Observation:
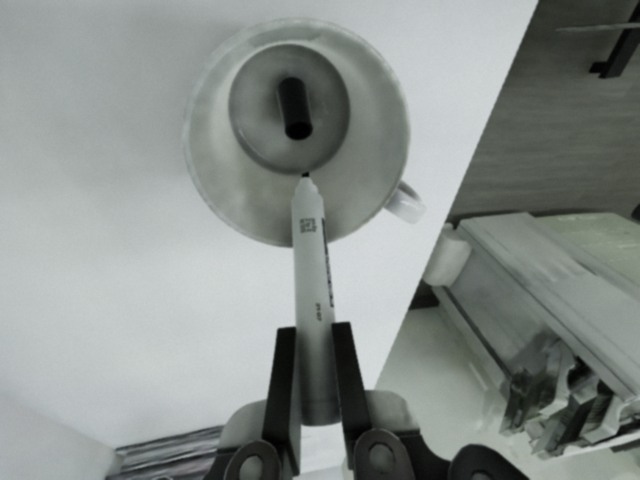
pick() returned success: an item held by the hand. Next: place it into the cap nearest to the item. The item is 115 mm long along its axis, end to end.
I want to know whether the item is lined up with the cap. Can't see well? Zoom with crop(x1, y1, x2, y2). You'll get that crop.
crop(250, 90, 380, 220)
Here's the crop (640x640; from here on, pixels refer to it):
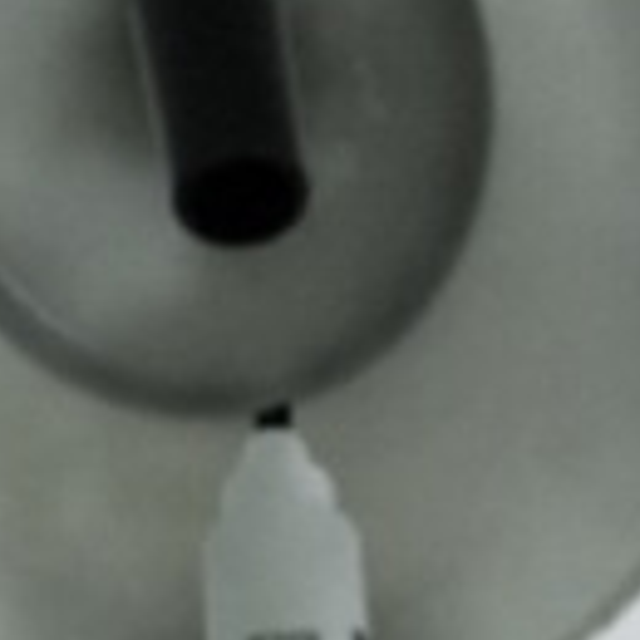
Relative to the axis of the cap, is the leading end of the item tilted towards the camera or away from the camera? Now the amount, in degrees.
away, 9°
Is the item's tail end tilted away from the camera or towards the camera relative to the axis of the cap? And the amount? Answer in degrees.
towards, 9°
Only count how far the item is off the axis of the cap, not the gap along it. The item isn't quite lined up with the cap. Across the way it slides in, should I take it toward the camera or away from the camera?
toward
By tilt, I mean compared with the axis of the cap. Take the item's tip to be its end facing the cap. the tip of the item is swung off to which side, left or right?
right
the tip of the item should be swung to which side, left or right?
left
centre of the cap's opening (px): [241, 200]
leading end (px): [275, 409]
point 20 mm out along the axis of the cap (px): [264, 337]
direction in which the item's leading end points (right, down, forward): [-0.08, -0.88, 0.47]
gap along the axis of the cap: 27 mm
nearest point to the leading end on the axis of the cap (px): [272, 389]
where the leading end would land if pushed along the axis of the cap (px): [245, 223]
